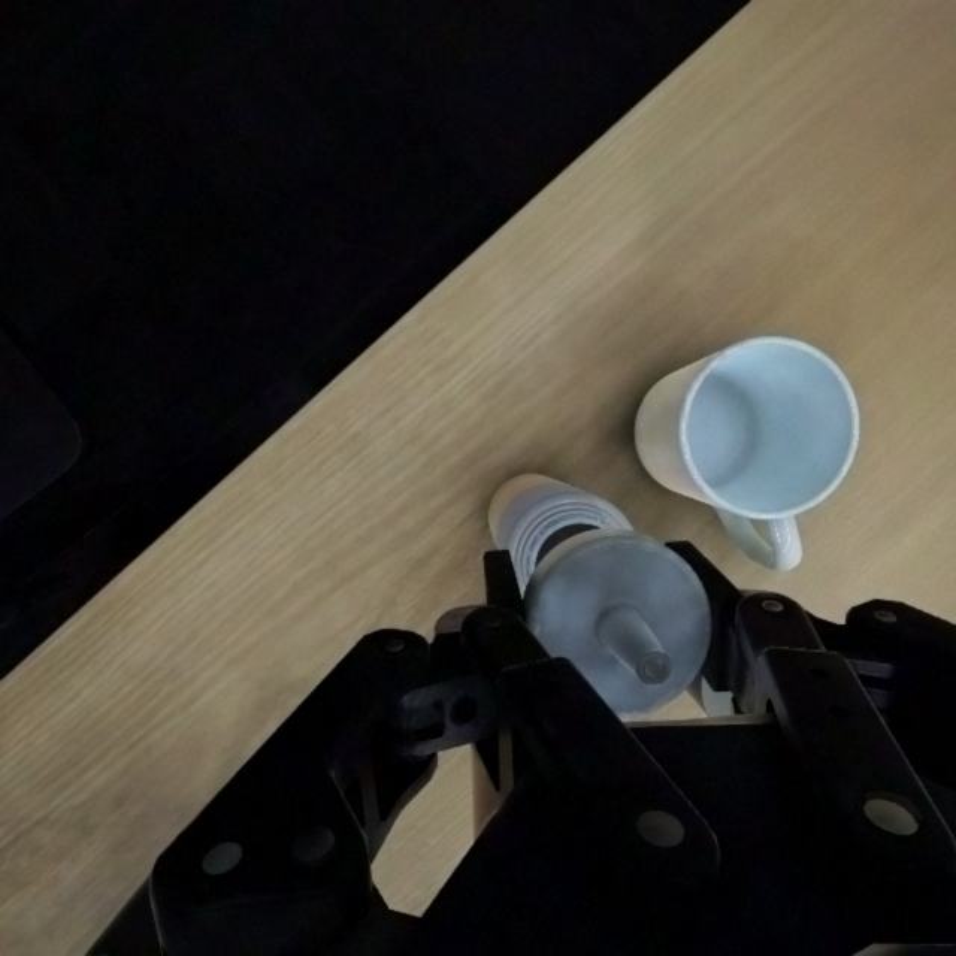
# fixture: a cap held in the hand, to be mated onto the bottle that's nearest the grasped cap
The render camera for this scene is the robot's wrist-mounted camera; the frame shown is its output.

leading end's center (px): (608, 614)
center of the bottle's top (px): (580, 568)
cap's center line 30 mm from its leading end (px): (648, 660)
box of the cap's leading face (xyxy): [520, 527, 695, 700]
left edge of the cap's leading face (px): (520, 615)
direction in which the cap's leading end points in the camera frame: [-0.03, -0.06, 1.00]
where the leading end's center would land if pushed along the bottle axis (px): (562, 560)
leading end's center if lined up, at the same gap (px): (635, 626)
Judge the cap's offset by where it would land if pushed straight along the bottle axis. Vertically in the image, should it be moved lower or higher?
Lower
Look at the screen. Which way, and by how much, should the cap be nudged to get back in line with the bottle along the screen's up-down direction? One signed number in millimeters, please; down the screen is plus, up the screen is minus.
+2.7 mm
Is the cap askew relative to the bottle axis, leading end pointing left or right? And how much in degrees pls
0°
